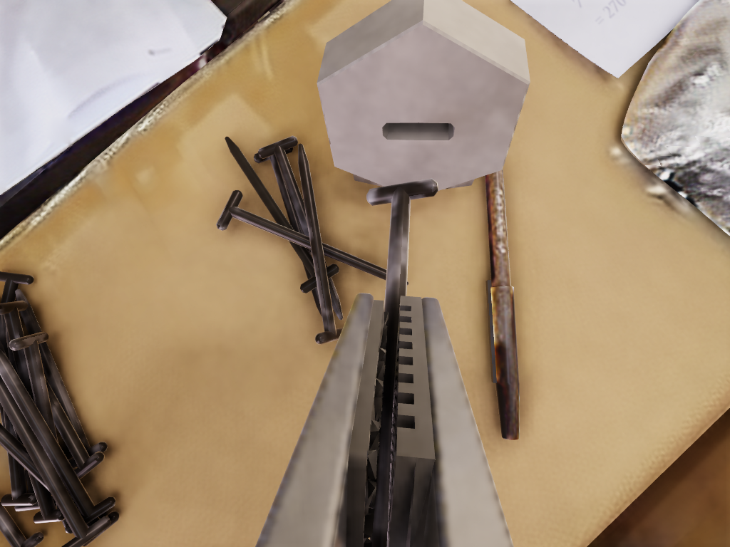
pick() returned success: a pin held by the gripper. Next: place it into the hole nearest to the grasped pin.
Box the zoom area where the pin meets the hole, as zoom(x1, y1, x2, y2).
zoom(210, 80, 620, 490)
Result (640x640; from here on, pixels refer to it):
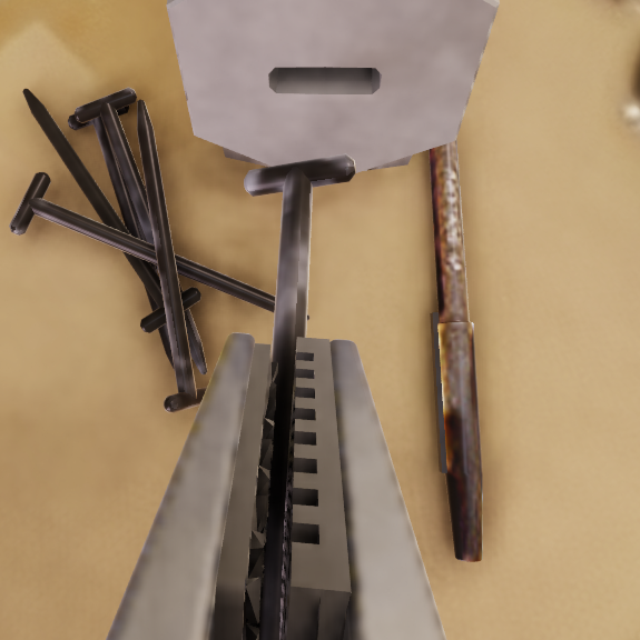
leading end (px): [299, 165]
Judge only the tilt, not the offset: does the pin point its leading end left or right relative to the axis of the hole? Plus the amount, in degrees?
left, 0.8 degrees
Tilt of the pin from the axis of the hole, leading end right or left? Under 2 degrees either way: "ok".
ok
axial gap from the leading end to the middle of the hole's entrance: 21 mm
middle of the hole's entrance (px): [324, 81]
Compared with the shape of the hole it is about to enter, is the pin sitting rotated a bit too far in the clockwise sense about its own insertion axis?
No
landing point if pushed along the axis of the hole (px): [305, 80]
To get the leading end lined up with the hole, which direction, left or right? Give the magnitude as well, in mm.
right, 4 mm
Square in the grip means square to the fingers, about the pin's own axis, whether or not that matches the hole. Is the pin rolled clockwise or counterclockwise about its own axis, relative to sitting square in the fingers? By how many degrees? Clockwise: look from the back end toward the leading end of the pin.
counterclockwise, 18.5 degrees
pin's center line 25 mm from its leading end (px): [292, 289]
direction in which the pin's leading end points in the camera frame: [0.09, -0.88, 0.46]
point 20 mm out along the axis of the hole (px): [319, 162]
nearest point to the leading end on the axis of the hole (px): [319, 166]
